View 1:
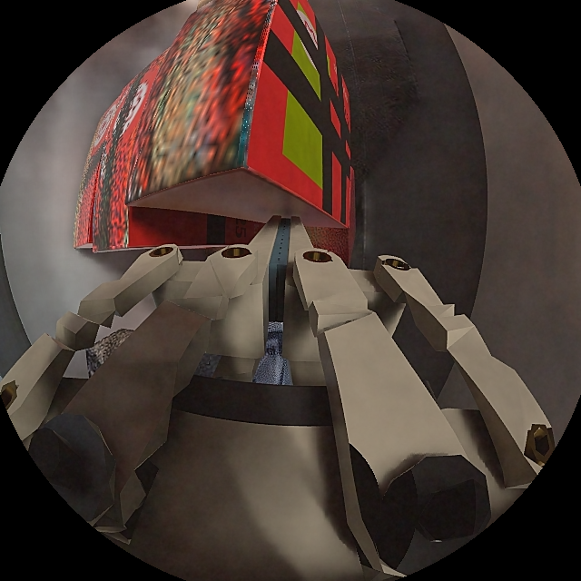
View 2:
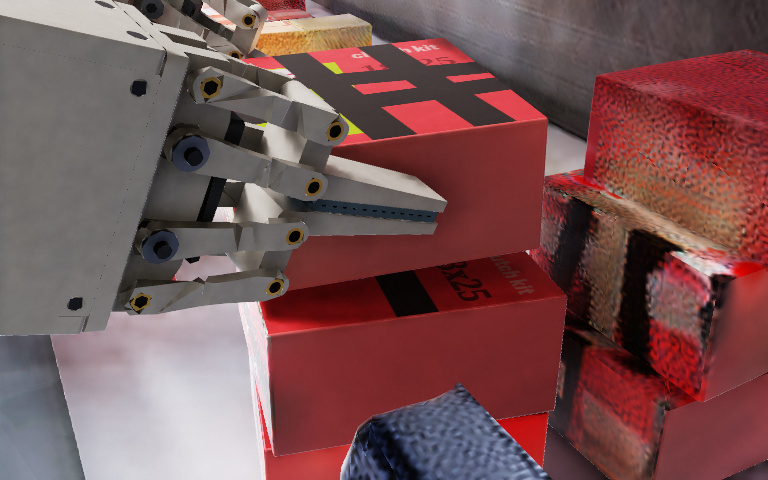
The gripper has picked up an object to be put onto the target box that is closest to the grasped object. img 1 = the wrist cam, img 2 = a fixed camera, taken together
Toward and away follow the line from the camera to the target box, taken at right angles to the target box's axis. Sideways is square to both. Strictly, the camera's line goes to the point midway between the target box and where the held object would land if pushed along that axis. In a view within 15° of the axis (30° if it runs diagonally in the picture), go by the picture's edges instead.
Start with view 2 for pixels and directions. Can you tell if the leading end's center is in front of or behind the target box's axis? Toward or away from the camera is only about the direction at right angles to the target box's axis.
behind

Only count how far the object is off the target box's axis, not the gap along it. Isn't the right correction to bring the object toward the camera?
Yes

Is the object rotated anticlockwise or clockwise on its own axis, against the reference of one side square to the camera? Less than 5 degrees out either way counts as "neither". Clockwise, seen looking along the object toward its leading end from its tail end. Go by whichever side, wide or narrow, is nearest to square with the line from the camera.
anticlockwise

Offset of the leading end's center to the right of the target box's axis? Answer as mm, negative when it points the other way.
-10.0

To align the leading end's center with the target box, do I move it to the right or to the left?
right

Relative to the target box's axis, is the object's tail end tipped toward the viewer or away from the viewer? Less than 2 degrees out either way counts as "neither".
toward

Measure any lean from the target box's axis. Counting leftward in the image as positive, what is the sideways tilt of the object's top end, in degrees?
2°
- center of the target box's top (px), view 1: (223, 154)
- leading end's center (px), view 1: (236, 124)
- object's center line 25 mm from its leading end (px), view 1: (273, 114)
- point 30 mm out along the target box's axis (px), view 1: (266, 143)
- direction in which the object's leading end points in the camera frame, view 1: [-0.91, -0.14, 0.39]
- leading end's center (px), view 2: (360, 209)
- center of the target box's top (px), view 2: (383, 248)
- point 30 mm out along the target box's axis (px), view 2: (384, 183)
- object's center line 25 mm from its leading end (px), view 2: (358, 157)
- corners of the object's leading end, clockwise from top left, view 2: (211, 176), (444, 144), (540, 249), (244, 299)
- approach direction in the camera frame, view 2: [-0.01, 0.90, 0.44]
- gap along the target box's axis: 12.3 mm
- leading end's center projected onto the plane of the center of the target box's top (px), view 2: (360, 234)
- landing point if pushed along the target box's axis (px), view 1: (220, 130)

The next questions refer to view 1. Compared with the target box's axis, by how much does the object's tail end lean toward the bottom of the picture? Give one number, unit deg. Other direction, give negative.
0
